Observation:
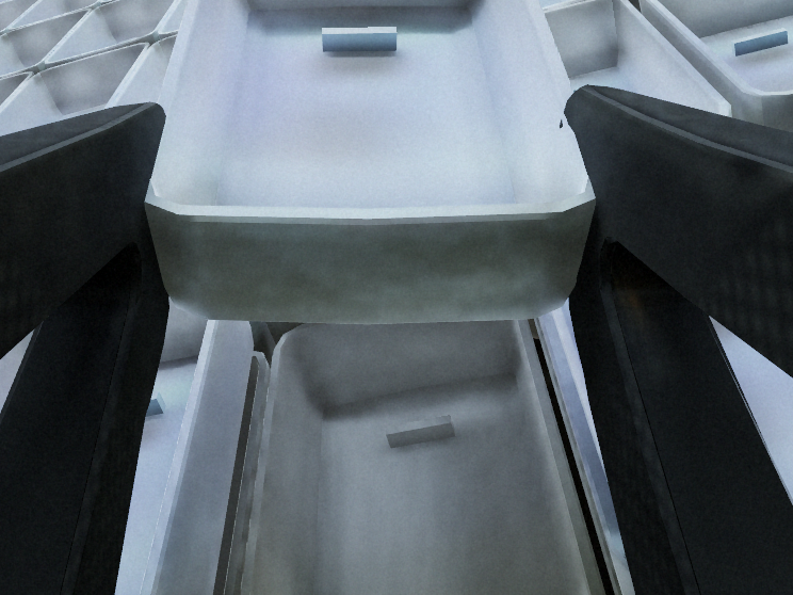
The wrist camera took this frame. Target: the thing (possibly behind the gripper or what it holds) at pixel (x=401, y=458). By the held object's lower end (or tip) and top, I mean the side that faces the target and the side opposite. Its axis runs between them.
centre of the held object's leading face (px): [361, 140]
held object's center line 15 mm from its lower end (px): [361, 36]
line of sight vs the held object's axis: 49.1°
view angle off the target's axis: 42.5°
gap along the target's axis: 38 mm
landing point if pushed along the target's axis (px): [435, 372]
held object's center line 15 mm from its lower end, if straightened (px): [325, 27]
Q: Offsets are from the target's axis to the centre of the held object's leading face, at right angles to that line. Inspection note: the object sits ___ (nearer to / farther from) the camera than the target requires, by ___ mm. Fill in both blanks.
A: Farther from, 12 mm
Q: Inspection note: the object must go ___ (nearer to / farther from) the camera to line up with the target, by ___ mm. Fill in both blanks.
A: Nearer to, 12 mm
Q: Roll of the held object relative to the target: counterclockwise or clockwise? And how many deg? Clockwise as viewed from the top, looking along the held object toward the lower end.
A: clockwise, 1.1°
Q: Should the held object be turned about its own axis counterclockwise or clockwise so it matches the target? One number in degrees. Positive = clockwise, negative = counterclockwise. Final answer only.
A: -1.1
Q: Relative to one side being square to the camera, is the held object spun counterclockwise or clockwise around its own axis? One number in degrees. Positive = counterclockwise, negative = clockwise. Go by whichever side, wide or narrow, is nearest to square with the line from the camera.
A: +1.0
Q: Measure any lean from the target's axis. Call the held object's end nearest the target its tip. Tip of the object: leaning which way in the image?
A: Left
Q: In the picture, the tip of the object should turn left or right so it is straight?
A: right
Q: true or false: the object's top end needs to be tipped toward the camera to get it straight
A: false
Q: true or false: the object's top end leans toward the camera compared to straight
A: true
